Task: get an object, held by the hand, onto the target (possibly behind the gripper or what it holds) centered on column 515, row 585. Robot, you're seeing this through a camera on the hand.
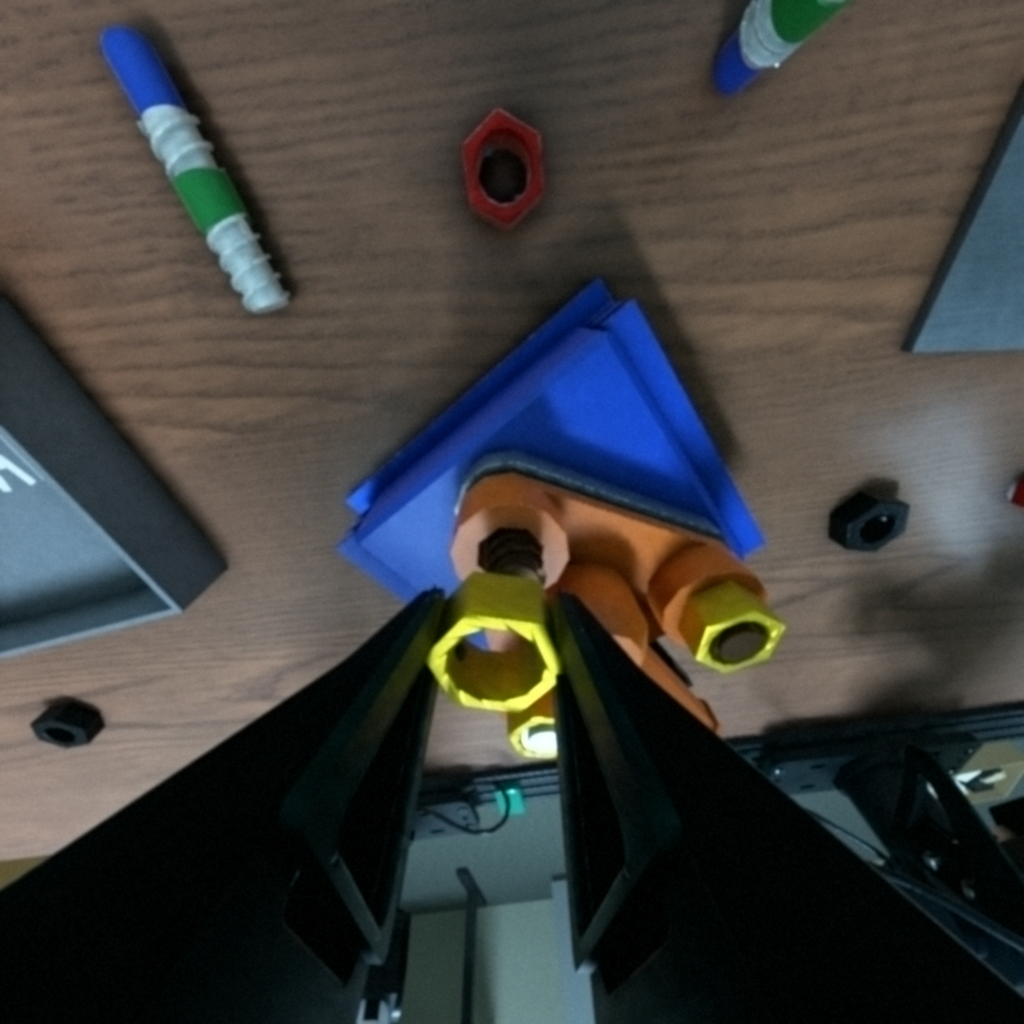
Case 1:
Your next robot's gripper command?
Tilt the object's back end 3° to the right and 4° away from the viewer, pivoting on its leading end. Shift the object 5.4 mm to the right and 2.7 mm away from the viewer. Then push it straight on.
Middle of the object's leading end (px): (498, 619)
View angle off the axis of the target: 41°
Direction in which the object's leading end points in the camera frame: [0.01, -0.42, 0.91]
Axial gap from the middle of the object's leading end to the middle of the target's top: 16.5 mm
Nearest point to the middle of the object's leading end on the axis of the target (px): (518, 625)
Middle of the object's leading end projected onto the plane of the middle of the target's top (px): (497, 579)
